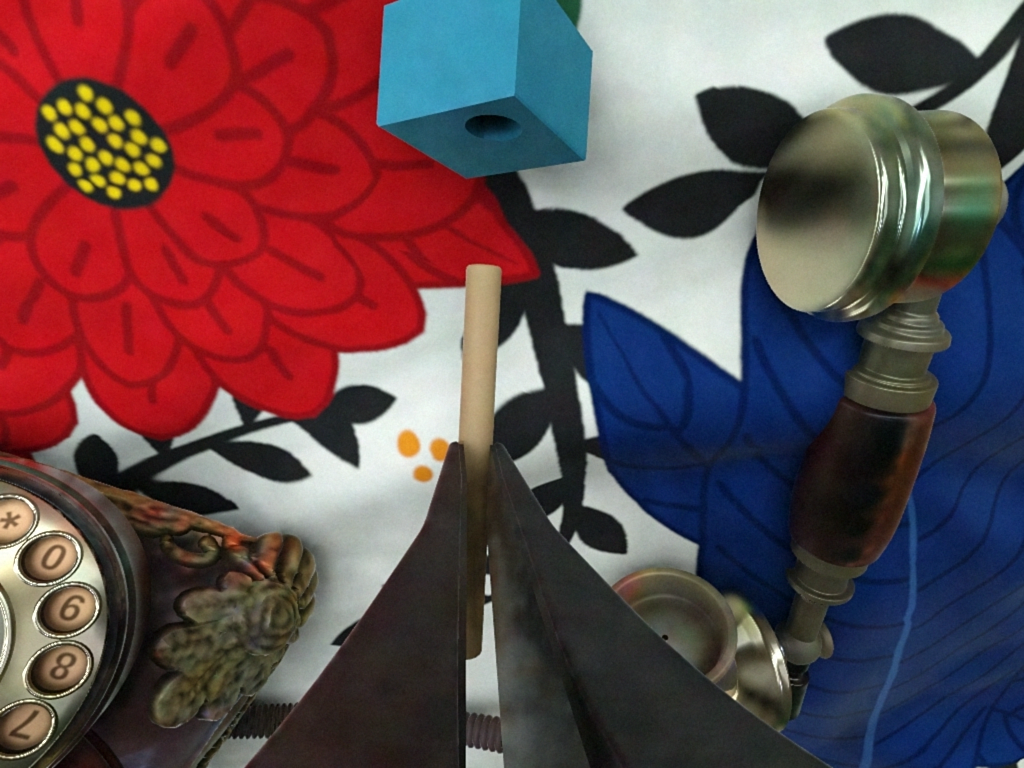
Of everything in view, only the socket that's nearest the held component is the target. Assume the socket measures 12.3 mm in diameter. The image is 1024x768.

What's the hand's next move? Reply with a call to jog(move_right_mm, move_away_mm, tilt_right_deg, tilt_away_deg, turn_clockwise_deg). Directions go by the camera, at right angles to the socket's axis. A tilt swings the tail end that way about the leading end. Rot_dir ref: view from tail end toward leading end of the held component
jog(0.1, -4.4, -1, -5, 0)
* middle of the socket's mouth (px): (493, 128)
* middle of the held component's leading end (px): (484, 266)
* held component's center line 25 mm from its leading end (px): (478, 378)
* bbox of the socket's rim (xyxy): [464, 114, 522, 140]
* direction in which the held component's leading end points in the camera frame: [0.05, -1.00, -0.08]
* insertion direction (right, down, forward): [0.06, -1.00, 0.00]
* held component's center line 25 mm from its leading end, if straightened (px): (477, 378)
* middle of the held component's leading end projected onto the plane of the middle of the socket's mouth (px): (492, 136)
